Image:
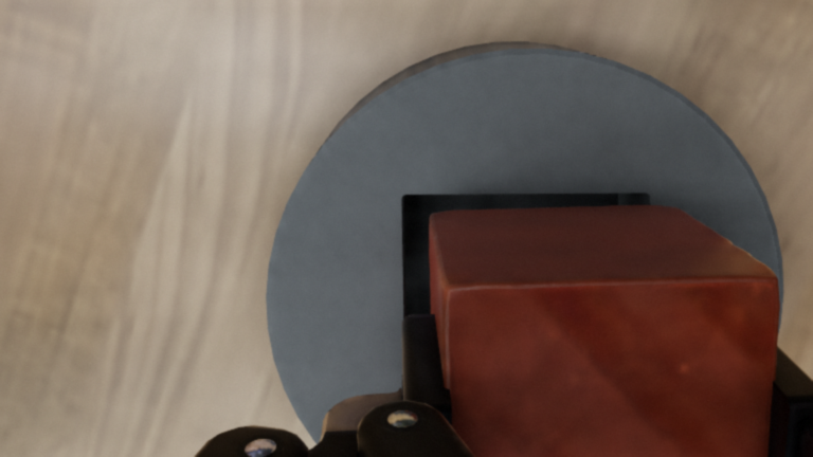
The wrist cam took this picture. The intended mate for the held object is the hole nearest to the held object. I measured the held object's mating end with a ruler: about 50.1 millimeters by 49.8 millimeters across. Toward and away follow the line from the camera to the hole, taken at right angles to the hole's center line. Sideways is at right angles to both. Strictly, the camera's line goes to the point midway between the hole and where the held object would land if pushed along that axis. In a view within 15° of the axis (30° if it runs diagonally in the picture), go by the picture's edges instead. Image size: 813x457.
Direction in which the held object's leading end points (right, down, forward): [-0.01, -0.24, 0.97]
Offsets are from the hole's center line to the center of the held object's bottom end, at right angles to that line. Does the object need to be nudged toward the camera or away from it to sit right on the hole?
Toward it
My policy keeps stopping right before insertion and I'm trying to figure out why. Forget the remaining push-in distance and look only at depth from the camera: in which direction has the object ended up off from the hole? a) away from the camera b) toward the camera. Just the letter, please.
a
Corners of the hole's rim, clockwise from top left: (401, 194), (650, 192), (638, 421), (405, 423)
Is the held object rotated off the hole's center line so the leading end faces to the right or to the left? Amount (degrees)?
Left, 1.4°
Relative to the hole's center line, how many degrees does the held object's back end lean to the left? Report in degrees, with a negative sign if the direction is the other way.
-1.4
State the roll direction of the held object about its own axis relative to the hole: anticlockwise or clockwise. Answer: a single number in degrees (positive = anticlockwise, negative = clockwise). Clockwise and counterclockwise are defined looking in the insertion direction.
0.9
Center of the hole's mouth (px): (523, 311)
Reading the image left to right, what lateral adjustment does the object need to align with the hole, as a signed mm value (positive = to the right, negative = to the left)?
-4 mm
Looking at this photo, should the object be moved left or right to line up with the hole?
It should be moved left.
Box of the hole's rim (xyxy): [401, 192, 650, 423]
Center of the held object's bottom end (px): (550, 323)
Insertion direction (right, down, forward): [0.01, -0.25, 0.97]
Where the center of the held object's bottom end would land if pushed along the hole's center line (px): (547, 316)
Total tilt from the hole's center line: 1.4°
